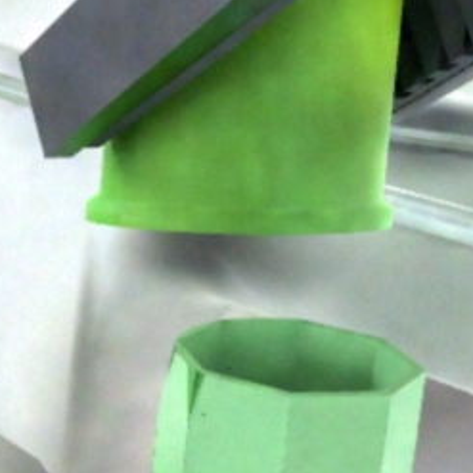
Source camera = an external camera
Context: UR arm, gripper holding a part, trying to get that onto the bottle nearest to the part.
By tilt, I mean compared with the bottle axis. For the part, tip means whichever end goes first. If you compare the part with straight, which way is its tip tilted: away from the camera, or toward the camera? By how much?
Toward the camera, 6 degrees

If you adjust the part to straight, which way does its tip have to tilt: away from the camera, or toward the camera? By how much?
Away from the camera, 6 degrees

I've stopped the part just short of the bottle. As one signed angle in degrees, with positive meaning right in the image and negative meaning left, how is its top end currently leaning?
-6°

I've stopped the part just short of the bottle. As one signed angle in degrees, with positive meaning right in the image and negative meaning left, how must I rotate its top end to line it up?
6°

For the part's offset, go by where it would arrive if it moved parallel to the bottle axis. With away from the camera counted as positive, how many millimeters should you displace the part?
-8.6 mm

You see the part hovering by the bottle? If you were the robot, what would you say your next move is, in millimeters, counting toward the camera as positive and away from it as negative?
+8.6 mm

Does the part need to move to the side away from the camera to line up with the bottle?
No

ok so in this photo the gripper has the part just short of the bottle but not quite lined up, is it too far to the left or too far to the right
too far to the left
